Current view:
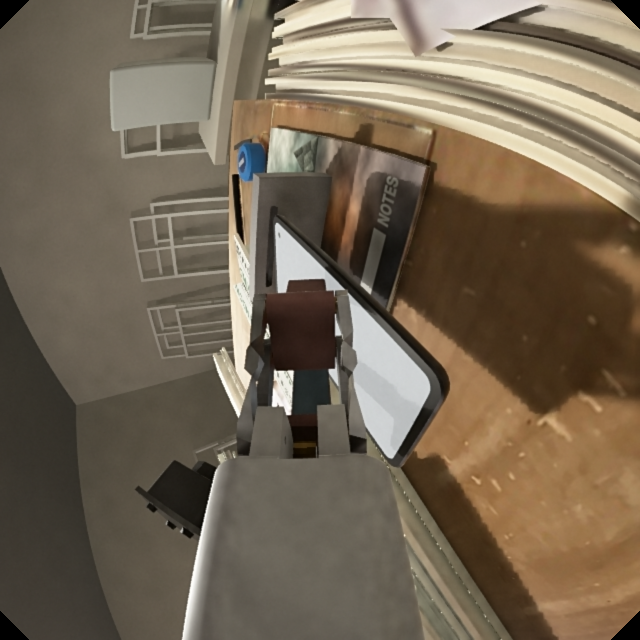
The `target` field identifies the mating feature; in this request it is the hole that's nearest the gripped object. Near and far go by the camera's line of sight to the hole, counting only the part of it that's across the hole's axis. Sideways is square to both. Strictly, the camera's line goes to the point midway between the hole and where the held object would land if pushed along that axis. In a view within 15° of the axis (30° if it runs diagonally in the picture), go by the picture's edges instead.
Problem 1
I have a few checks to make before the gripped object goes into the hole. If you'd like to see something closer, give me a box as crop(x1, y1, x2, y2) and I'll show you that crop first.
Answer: crop(200, 140, 550, 490)
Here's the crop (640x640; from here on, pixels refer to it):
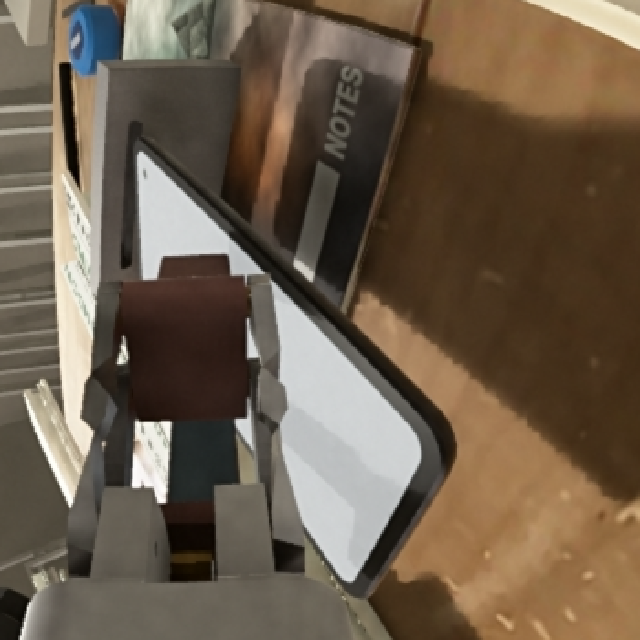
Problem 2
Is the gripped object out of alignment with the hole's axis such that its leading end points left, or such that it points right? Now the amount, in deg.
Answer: 0°
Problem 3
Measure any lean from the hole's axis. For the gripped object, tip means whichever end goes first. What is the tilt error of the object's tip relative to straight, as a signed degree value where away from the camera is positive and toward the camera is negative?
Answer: +4°
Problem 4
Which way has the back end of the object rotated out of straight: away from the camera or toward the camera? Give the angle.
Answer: Toward the camera, 4°
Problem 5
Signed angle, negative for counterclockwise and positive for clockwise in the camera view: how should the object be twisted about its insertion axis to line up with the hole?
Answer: 5°
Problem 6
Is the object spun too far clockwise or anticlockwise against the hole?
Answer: anticlockwise
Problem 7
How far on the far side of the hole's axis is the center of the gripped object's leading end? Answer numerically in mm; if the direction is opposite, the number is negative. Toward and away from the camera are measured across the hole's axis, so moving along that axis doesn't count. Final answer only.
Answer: -3.9
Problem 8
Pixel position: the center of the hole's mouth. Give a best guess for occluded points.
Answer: (129, 199)
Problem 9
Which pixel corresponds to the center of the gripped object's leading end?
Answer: (141, 214)
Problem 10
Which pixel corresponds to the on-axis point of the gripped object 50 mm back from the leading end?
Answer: (184, 268)
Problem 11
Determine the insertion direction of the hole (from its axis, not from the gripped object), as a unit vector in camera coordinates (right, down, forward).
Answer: [-0.49, -0.62, 0.62]
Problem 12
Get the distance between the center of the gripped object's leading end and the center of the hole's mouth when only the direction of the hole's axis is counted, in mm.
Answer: 20.7 mm
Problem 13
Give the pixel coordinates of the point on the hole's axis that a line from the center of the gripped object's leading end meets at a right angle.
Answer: (145, 219)
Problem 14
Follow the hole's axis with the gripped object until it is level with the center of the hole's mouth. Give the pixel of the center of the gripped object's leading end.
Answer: (125, 195)
